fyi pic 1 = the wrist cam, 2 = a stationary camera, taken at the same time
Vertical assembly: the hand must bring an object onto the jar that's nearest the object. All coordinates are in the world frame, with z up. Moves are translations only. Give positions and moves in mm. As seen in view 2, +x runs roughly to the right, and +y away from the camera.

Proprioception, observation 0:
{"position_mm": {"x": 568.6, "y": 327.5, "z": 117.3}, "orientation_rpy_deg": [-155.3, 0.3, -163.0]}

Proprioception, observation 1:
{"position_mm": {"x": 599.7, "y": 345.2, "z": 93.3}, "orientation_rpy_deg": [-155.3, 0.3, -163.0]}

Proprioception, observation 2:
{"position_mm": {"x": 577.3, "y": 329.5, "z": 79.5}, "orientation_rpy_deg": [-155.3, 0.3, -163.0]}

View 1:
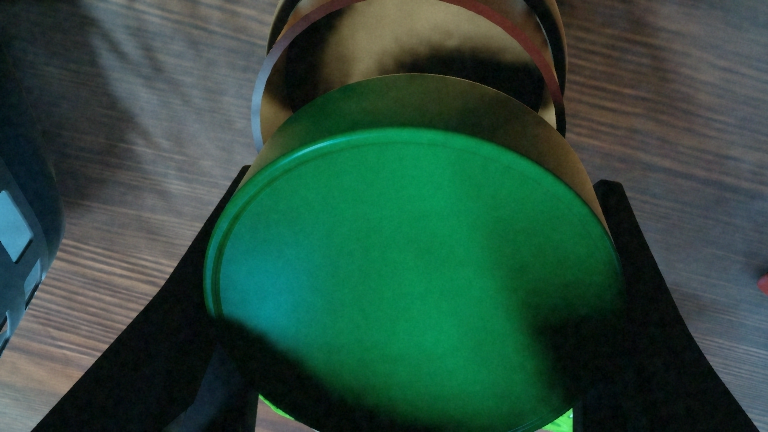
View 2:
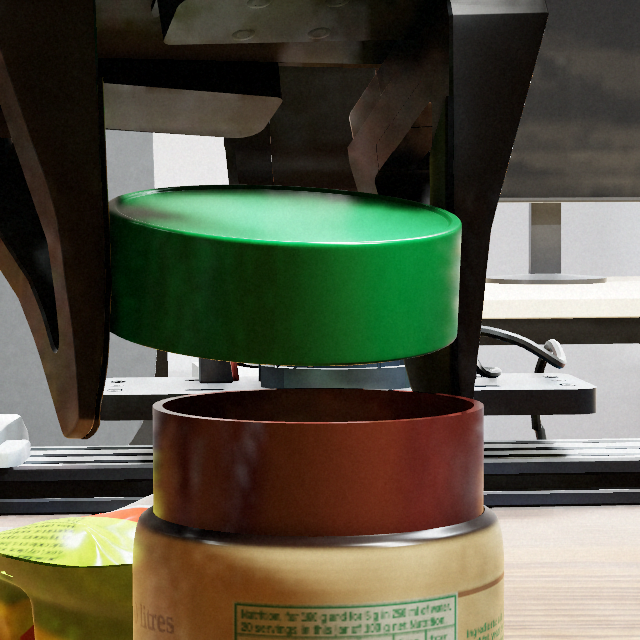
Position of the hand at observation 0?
{"x": 568.6, "y": 327.5, "z": 117.3}
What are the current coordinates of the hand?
{"x": 577.3, "y": 329.5, "z": 79.5}
